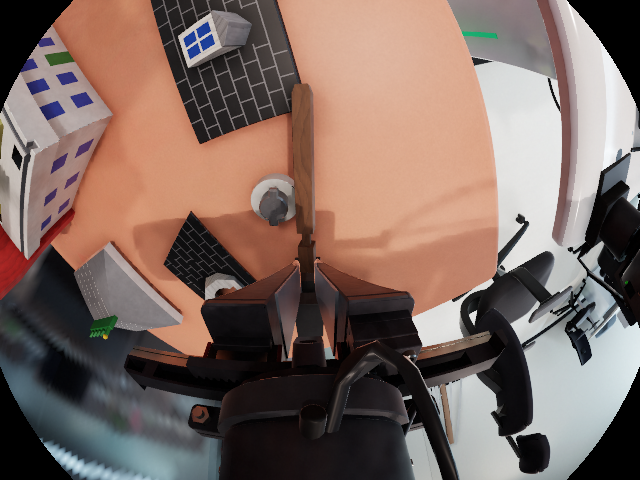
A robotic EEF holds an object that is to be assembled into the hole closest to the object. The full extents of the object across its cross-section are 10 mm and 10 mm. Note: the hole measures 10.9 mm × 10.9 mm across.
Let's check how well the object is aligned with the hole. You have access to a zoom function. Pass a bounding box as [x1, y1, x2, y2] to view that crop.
[260, 210, 370, 320]
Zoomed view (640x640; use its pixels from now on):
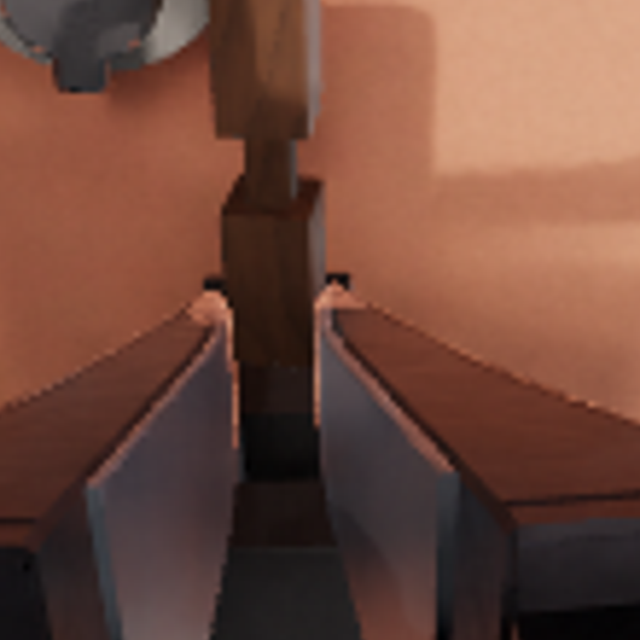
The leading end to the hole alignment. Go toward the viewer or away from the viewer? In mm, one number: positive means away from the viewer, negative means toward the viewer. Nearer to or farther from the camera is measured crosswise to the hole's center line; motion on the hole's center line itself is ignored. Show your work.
Leading end at [278, 342], hole at [284, 446]
Gap along the axis ≈ 14.8 mm
Pushed straight in, it lands at [283, 426]
Its miss has a component of 20.4 px away from the viewer
Scale that way ≈ 6.07 px/mm
Offset = 20.4 / 6.07 = 3.4 mm
Final answer: -3.4
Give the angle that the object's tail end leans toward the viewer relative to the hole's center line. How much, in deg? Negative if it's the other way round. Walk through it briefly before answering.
Leading end at [278, 342]
30 mm back along its center line: [269, 109]
If it were straight, that would be at [267, 135]
The difference has a component of 29.5 px away from the viewer
At about 5.61 px/mm, that's 29.5 / 5.61 = 5.3 mm
Its tail end leans asin(5.3 / 30) = 10° that way, so its leading end points toward the viewer
Final answer: -10
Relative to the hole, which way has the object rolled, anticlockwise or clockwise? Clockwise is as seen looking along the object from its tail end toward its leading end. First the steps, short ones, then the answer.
Across its leading end, its midline runs from [236, 339] to [321, 345]
Matched to the hole, that would run from [236, 343] to [321, 340]
So it's rolled about 10° clockwise
Final answer: clockwise
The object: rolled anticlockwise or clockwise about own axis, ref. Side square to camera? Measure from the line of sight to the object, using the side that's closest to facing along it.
clockwise
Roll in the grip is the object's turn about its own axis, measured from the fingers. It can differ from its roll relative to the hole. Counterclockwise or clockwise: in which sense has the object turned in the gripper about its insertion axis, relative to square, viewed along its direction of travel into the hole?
Clockwise
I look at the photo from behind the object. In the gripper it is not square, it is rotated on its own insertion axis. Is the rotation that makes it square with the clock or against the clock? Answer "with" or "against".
against
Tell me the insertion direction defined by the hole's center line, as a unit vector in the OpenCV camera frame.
[0.00, 0.79, 0.62]
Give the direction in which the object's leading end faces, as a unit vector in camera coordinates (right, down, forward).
[0.01, 0.88, 0.47]
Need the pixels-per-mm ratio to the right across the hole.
8.2
